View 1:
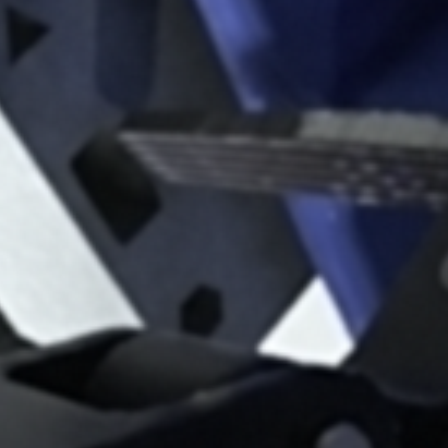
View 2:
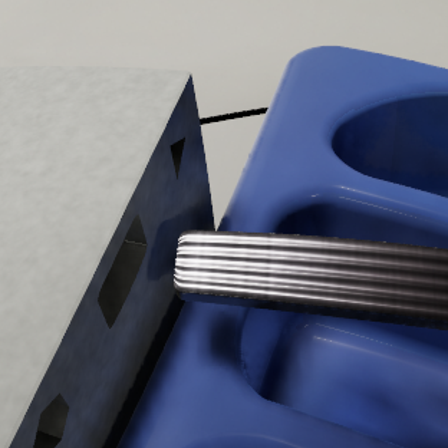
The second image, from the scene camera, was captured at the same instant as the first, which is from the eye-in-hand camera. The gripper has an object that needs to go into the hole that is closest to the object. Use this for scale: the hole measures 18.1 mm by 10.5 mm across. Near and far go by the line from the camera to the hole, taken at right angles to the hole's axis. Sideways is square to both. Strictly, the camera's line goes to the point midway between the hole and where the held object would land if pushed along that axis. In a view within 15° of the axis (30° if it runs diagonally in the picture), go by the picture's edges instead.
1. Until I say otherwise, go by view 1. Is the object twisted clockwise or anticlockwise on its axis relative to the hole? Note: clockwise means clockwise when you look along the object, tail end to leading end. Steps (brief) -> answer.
Across its leading end, its midline runs from (136, 158) to (153, 133)
Matched to the hole, that would run from (135, 156) to (155, 135)
So it's rolled about 10° anticlockwise
So: Anticlockwise
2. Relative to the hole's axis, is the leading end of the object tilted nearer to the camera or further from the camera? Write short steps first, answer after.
If it were straight, the object would be seen about 41° from end-on
It's seen about 33° from end-on
Its tail end leans 41 - 33 = 8° nearer to the camera, so its leading end points further from the camera
So: Further
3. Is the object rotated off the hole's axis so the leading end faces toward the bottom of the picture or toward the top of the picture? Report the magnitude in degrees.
Down, 5°
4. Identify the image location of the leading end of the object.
(145, 145)
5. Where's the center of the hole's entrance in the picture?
(117, 184)
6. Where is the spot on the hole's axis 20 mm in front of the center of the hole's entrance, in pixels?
(209, 209)
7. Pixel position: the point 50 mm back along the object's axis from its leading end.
(385, 160)
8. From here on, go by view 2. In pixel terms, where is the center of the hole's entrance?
(124, 271)
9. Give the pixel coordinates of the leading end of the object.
(178, 264)
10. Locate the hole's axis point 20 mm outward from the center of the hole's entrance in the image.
(242, 298)
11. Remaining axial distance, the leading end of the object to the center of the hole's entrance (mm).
6.9 mm
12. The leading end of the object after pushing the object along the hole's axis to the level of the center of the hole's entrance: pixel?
(141, 257)
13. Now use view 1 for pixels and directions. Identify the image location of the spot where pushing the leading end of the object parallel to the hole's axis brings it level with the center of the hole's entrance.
(115, 138)
